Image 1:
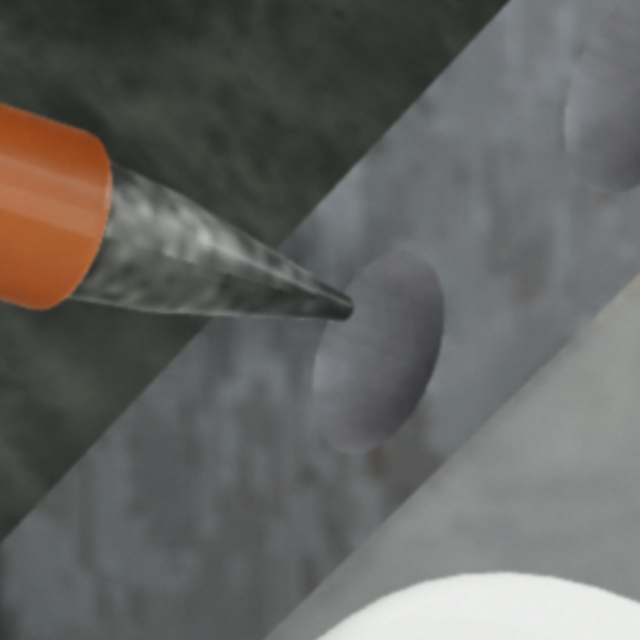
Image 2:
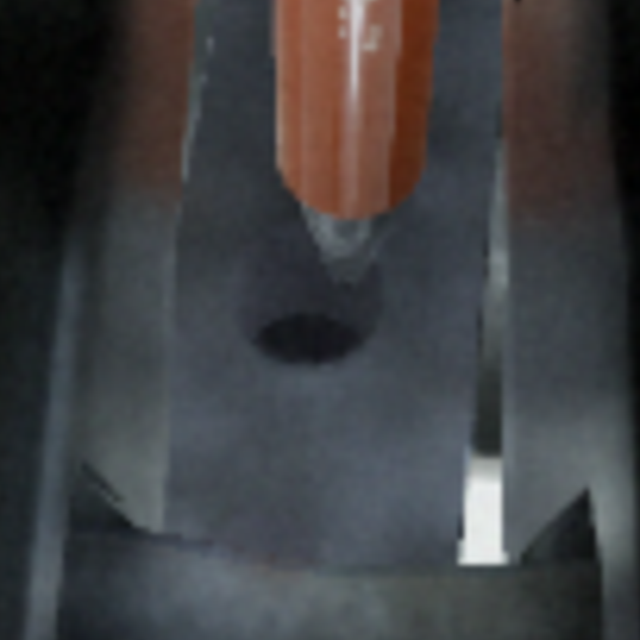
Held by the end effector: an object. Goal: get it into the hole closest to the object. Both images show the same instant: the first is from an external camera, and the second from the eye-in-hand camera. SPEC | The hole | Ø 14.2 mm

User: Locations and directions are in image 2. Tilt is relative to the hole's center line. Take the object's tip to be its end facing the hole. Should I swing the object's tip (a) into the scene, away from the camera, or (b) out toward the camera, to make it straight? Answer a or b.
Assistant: a

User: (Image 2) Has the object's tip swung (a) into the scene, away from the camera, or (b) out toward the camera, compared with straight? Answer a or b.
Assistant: b

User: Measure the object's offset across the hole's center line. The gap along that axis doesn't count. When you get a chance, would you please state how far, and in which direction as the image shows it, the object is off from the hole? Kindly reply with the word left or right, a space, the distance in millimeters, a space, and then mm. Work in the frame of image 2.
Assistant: right 3.7 mm

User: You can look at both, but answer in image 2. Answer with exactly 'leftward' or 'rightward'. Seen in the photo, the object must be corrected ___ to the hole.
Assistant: leftward

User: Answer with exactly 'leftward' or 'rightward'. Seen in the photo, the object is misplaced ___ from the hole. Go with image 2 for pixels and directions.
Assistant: rightward
